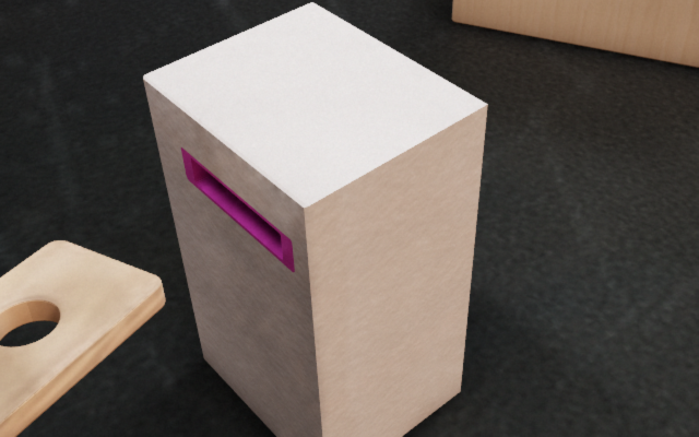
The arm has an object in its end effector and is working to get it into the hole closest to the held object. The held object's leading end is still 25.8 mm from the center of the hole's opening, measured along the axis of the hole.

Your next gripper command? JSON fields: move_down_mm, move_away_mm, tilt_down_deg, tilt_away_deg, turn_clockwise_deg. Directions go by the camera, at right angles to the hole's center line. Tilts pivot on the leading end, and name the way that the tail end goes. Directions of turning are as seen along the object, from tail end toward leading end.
{"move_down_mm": 1.1, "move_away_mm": -4.6, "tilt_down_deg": -9, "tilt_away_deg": 18, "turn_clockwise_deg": 6}
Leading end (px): [113, 267]
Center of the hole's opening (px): [235, 207]
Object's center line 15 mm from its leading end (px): [54, 313]
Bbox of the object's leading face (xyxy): [57, 236, 171, 298]
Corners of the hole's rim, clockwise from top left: [190, 157], [280, 234], [283, 261], [195, 183]
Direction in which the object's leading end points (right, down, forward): [0.51, -0.51, 0.69]
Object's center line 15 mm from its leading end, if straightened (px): [40, 306]
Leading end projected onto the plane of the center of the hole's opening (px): [225, 206]
